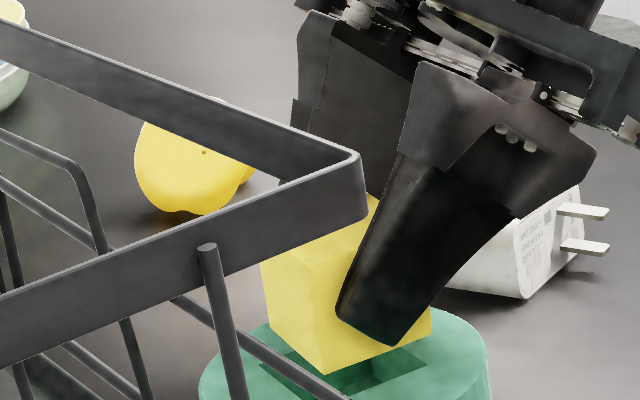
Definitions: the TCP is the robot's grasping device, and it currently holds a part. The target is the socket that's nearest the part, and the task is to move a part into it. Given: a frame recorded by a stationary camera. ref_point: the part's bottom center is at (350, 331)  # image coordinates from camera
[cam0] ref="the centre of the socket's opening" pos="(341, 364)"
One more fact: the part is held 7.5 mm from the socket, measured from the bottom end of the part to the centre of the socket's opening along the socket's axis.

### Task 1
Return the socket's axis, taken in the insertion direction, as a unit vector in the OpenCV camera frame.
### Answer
[0.15, 0.92, 0.37]
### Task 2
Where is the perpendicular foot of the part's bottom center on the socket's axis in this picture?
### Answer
(337, 341)
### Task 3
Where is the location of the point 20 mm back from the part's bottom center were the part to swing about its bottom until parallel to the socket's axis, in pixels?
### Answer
(340, 267)
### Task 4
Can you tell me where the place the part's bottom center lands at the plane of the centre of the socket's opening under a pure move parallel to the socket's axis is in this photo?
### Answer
(354, 355)
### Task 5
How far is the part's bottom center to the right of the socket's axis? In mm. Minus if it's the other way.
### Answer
4.0
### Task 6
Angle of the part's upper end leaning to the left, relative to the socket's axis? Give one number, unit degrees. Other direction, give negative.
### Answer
-0.5
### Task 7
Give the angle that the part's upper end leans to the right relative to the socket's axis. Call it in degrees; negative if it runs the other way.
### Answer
0.5
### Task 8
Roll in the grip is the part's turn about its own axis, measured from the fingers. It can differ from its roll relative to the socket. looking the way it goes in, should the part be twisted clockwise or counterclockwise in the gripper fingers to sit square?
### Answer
counterclockwise
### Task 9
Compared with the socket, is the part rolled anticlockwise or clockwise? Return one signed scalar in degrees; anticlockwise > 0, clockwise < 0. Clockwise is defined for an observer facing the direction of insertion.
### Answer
-1.5
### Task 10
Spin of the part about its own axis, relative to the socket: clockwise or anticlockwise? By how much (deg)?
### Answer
1.5 degrees clockwise
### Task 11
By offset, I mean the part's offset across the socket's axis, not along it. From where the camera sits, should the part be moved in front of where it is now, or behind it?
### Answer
in front
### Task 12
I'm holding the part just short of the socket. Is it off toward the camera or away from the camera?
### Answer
It's off away from the camera.
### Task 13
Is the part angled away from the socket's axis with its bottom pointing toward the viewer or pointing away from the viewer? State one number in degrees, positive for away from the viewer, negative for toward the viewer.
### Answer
3.4
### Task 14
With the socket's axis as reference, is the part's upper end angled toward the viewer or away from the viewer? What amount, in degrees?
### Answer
3.4 degrees toward
